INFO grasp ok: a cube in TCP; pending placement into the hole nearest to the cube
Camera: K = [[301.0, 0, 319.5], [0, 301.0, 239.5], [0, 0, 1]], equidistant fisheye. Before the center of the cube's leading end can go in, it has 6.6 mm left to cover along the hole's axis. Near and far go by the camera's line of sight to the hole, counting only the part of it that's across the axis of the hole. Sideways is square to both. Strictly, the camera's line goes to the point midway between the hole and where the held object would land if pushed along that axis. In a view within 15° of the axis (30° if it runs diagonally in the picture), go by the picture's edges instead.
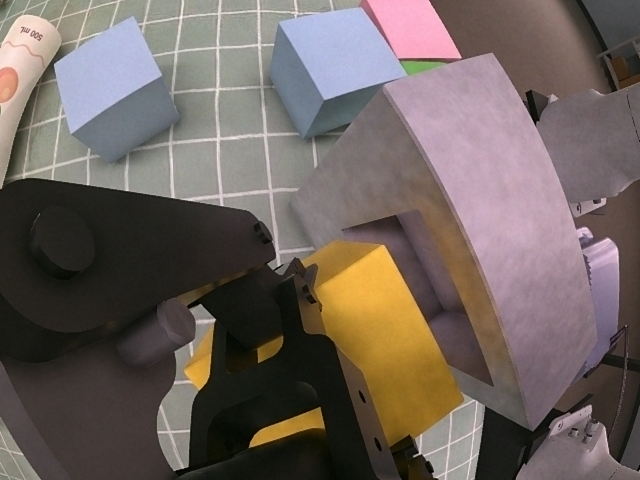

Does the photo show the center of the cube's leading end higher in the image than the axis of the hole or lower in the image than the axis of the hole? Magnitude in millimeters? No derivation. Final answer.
0.6 mm lower
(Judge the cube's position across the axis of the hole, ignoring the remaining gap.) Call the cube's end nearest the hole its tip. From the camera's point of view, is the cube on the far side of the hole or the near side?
The far side
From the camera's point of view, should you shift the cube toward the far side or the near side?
The near side
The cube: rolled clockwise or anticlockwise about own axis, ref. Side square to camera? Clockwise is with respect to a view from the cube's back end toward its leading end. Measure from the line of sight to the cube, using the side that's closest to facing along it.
clockwise
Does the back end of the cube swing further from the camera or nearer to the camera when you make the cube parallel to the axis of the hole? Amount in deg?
6.2° nearer
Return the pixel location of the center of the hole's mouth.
(409, 297)
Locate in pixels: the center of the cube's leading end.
(394, 310)
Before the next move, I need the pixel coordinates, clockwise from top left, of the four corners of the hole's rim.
(341, 229), (418, 208), (496, 388), (404, 342)
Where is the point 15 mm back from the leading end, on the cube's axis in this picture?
(365, 330)
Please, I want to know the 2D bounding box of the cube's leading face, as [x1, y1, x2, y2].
[335, 239, 467, 402]
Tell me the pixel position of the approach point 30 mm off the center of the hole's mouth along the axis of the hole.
(350, 339)
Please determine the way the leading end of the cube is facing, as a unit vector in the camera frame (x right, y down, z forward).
[0.84, -0.53, 0.12]
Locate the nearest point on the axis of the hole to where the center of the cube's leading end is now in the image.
(397, 306)
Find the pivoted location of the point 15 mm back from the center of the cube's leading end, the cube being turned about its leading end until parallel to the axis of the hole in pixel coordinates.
(366, 330)
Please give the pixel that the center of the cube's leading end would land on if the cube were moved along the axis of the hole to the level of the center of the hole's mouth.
(405, 301)
